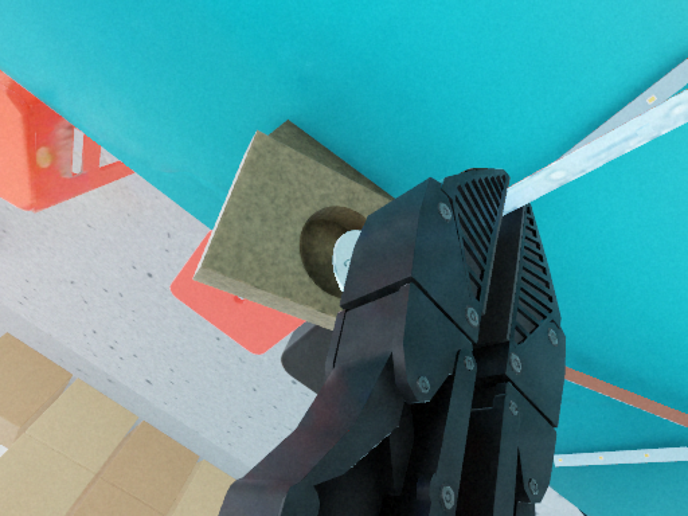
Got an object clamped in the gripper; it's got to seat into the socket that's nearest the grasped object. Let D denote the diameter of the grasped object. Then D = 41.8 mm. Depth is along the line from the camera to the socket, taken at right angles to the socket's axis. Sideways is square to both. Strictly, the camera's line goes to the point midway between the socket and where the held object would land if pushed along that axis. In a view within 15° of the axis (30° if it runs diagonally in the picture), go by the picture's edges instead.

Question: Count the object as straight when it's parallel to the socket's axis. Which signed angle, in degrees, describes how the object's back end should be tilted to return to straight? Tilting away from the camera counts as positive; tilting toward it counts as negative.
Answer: -17.9°
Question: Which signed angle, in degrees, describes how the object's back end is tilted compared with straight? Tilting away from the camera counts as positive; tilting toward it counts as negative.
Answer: +17.9°
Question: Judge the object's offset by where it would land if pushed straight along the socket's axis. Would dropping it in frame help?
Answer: No
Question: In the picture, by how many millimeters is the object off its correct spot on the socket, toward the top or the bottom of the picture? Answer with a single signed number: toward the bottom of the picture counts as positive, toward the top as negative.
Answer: +14.1 mm
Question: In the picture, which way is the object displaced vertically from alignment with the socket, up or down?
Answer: Down
